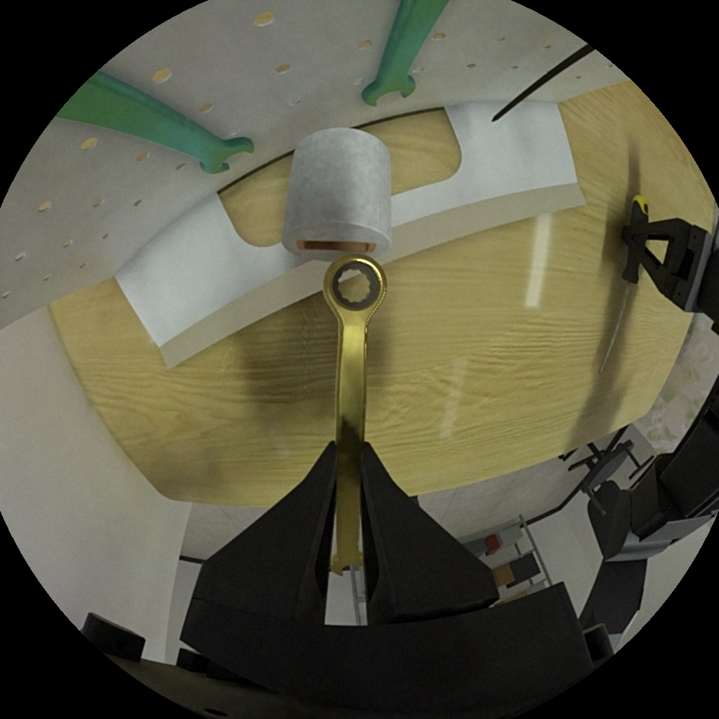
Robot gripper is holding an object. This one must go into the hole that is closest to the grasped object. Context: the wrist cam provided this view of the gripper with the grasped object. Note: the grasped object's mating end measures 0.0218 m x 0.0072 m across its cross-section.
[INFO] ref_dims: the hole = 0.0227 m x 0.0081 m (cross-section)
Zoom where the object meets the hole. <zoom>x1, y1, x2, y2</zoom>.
<zoom>250, 170, 530, 450</zoom>
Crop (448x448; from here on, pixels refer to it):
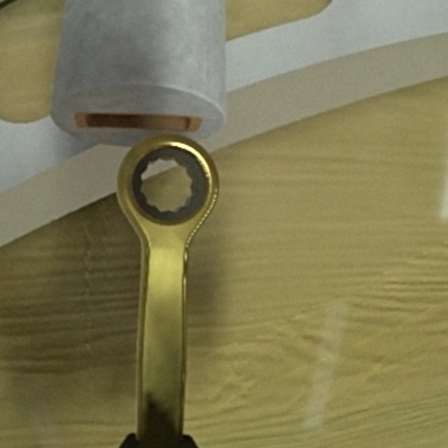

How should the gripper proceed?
Swing the object's back end 9.2° toward the camera, pivoting on its leading end. Turn it 3.4° counterclockwise, as seen from its back end. Shift the object 7 mm left. Then guide it straight in.

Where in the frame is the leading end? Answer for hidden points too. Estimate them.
(169, 135)

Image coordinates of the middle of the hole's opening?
(137, 121)

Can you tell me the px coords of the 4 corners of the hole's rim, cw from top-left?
(83, 113), (192, 117), (187, 130), (87, 126)

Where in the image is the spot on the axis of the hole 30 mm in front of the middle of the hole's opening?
(132, 258)

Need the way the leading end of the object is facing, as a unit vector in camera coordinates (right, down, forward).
[0.04, -0.98, -0.20]

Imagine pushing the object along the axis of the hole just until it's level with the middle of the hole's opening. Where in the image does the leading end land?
(169, 122)

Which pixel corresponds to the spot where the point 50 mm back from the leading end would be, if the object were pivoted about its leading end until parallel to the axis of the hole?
(162, 370)
